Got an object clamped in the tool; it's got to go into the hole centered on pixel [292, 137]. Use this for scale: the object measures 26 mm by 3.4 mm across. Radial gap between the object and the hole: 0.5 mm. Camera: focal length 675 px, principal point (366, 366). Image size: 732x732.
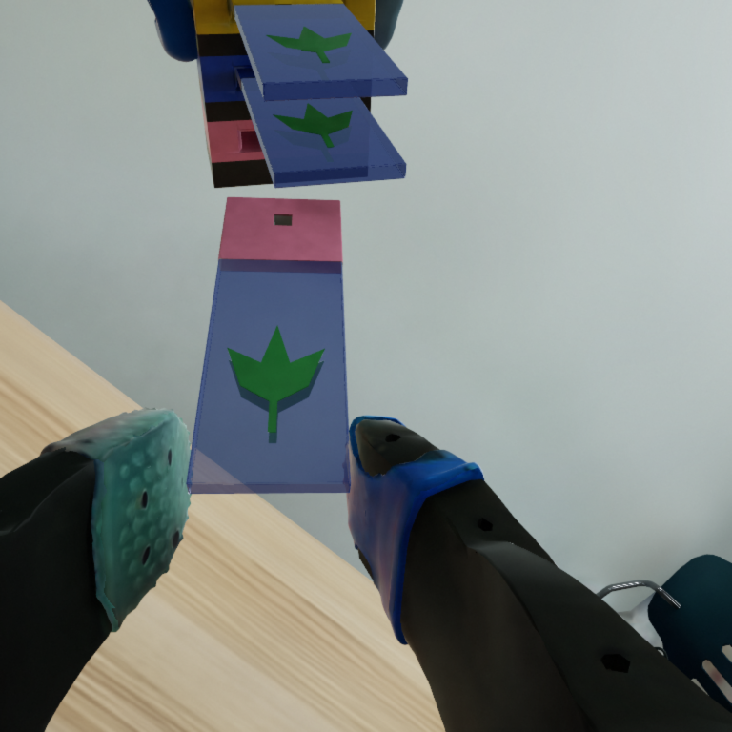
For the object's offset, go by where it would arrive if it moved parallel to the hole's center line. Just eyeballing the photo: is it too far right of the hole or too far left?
It's too far left.
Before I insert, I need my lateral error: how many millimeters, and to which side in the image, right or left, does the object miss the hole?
7.5 mm, left
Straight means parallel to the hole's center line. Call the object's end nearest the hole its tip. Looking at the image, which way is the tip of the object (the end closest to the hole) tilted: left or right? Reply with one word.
right
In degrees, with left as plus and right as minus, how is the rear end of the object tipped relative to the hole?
+12°
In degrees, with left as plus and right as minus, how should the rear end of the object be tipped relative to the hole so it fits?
-12°
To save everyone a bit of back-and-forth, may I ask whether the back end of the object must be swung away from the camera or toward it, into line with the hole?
Toward
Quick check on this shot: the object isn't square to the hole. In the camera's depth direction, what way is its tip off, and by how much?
Toward the camera, 5°
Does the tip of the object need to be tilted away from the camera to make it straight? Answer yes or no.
yes
